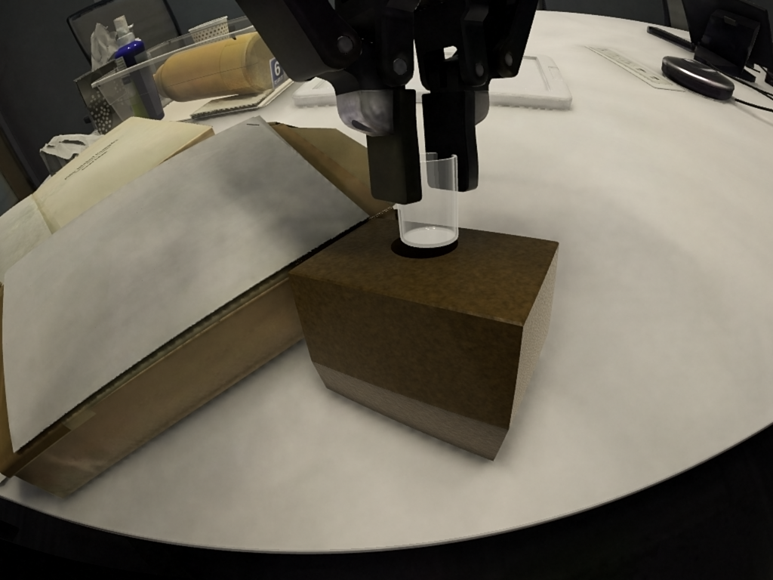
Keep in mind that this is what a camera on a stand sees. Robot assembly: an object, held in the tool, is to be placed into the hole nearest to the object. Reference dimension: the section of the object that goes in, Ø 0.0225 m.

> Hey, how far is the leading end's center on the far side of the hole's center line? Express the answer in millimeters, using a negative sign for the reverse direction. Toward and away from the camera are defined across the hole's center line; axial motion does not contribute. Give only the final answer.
1
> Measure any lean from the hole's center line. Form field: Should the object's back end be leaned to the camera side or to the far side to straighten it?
The back end should be leaned 3° to the camera side.
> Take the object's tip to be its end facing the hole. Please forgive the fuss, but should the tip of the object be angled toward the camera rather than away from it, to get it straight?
No
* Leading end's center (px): (429, 238)
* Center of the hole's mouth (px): (424, 243)
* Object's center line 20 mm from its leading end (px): (426, 186)
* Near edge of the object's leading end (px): (430, 248)
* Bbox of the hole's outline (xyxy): [390, 231, 458, 258]
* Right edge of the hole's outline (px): (458, 241)
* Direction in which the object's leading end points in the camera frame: [0.09, 0.89, 0.45]
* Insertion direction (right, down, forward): [0.11, 0.86, 0.50]
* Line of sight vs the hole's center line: 67°
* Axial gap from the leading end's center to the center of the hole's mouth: 2 mm
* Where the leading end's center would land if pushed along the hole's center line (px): (429, 242)
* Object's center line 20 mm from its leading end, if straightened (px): (425, 187)
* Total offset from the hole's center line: 2 mm
